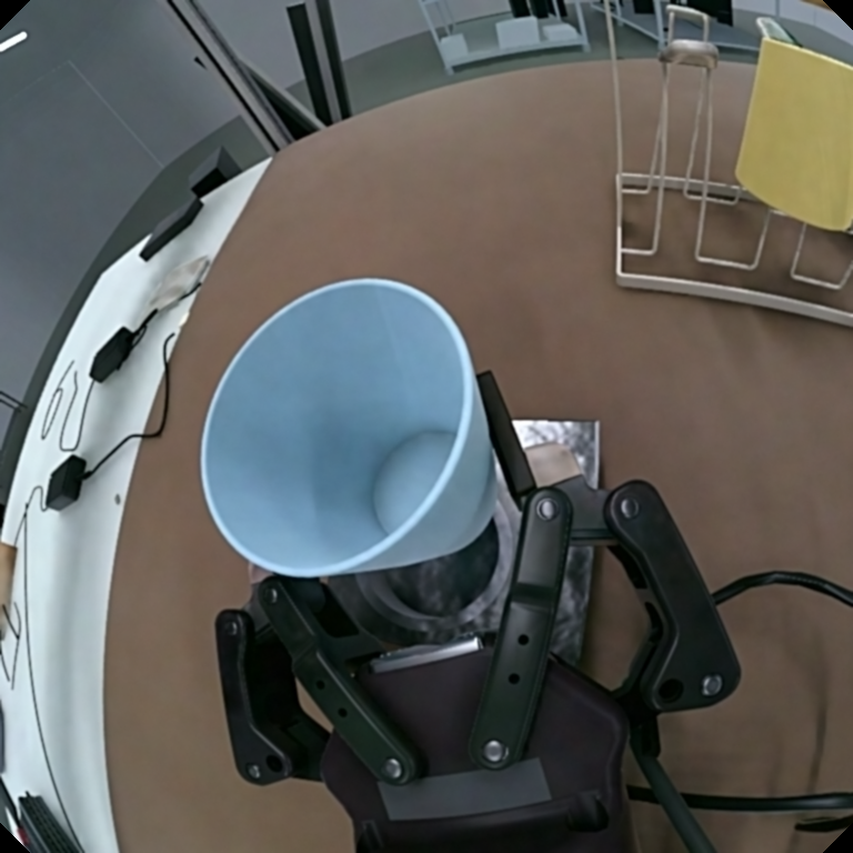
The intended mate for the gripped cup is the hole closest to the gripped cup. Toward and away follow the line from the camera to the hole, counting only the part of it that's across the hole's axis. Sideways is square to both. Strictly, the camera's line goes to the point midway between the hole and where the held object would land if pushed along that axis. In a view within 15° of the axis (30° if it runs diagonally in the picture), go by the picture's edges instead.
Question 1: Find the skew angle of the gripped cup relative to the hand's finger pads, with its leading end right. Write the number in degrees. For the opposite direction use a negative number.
2
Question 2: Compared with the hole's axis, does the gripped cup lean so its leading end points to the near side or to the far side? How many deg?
far side, 2°
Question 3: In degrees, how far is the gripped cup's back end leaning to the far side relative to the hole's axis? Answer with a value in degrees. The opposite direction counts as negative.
-2
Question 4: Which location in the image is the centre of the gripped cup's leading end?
(432, 491)
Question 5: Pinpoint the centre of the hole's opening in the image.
(427, 547)
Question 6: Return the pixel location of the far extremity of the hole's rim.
(373, 513)
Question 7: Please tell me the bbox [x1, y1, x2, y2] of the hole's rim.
[362, 479, 499, 618]
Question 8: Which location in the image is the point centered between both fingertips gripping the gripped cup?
(374, 415)
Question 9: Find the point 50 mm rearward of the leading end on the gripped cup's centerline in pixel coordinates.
(378, 455)
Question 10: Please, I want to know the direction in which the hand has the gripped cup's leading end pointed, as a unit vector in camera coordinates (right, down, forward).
[0.34, 0.35, 0.87]
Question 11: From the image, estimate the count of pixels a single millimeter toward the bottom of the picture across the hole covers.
2.3
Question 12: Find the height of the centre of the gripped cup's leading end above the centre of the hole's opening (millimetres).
11.1 mm
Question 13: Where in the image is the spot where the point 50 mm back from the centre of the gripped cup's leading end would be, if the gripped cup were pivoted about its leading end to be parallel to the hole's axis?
(378, 447)
